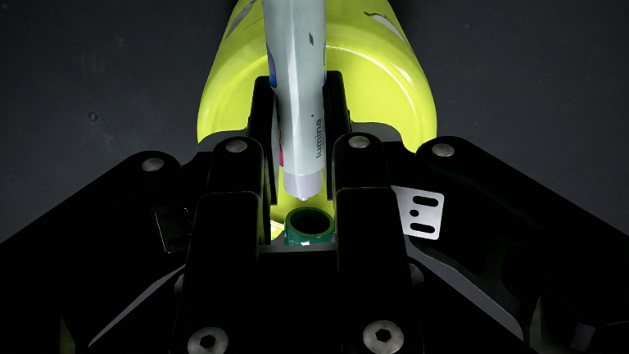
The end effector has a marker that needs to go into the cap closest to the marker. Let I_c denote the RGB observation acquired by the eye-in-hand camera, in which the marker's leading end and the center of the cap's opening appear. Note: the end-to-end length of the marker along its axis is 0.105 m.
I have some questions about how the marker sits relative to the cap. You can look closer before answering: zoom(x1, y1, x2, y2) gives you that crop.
zoom(150, 40, 400, 290)
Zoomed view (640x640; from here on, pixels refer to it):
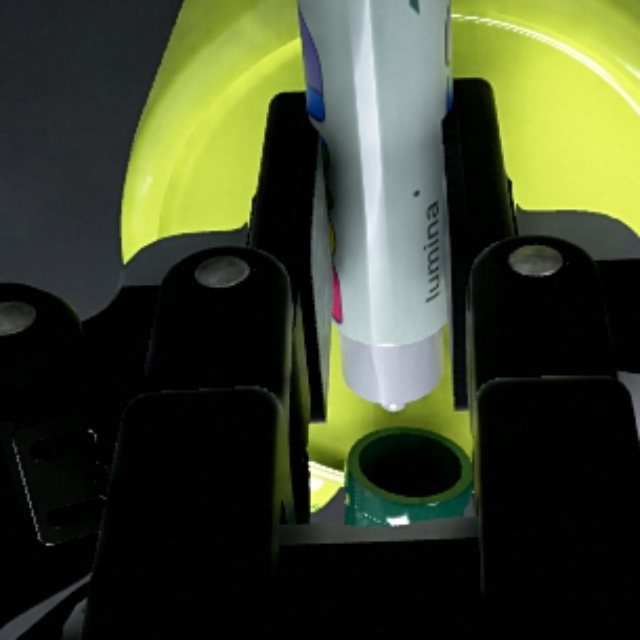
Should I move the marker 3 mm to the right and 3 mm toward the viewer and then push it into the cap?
No. That move goes the wrong way. Swing the marker's rear end 7 degrees to the right and 12 degrees away from the viewer, pivoting on its leading end. Shift the marker 3 mm to the right and 3 mm away from the viewer. Then slide it straight in.
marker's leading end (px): [394, 406]
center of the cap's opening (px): [410, 464]
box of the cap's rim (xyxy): [358, 433, 461, 496]
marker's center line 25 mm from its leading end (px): [386, 266]
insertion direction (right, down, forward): [-0.11, 0.84, 0.54]
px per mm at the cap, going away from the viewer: 4.2
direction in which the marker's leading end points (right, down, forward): [0.02, 0.72, 0.69]
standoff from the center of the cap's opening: 12 mm
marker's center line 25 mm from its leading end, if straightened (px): [414, 245]
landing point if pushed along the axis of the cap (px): [386, 475]
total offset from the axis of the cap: 5 mm
